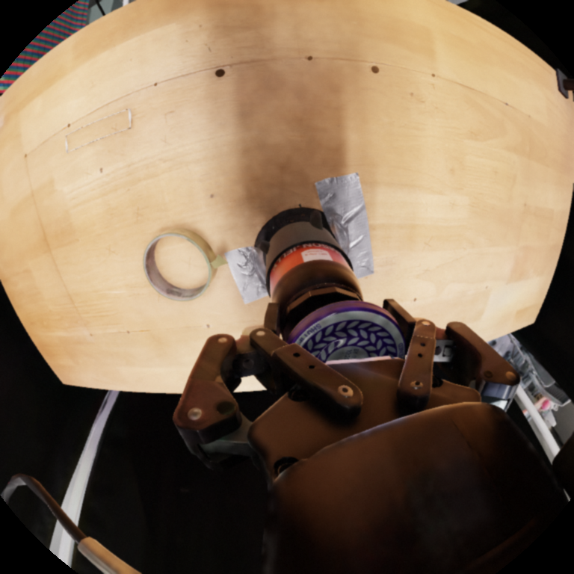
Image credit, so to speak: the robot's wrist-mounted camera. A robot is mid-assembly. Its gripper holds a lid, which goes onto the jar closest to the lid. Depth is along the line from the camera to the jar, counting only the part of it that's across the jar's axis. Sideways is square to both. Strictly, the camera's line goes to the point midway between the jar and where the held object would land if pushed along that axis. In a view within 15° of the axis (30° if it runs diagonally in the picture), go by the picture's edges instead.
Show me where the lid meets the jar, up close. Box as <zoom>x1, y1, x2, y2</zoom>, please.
<zoom>220, 200, 430, 410</zoom>
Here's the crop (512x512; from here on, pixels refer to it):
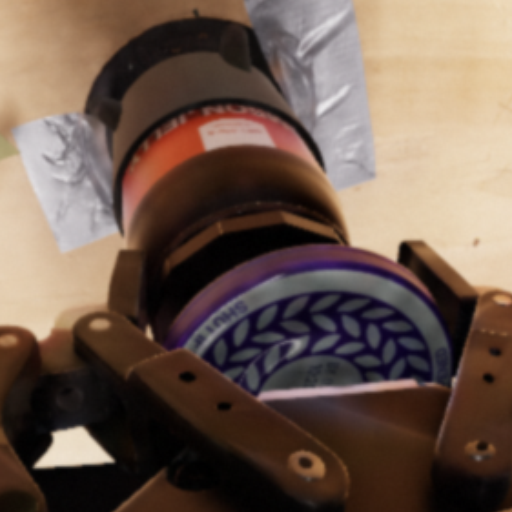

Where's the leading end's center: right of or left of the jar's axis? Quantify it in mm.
5.3 mm right

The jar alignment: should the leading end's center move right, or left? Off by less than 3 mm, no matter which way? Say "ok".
left

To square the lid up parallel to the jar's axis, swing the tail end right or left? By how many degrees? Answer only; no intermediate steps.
0°

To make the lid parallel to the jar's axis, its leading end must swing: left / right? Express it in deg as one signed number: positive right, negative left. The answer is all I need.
0

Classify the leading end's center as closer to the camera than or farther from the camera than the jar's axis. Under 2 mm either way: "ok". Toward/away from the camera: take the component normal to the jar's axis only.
closer

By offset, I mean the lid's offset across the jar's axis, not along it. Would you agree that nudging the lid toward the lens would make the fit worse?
Yes

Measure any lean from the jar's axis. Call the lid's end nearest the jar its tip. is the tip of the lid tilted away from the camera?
yes

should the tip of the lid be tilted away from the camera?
no
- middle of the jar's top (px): [261, 320]
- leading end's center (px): [305, 383]
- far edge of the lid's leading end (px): [334, 480]
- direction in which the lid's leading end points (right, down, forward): [0.00, -0.33, 0.95]
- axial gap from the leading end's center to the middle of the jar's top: 31.8 mm
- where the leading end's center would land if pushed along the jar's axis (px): [274, 297]
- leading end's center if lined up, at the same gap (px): [288, 407]
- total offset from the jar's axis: 8.3 mm
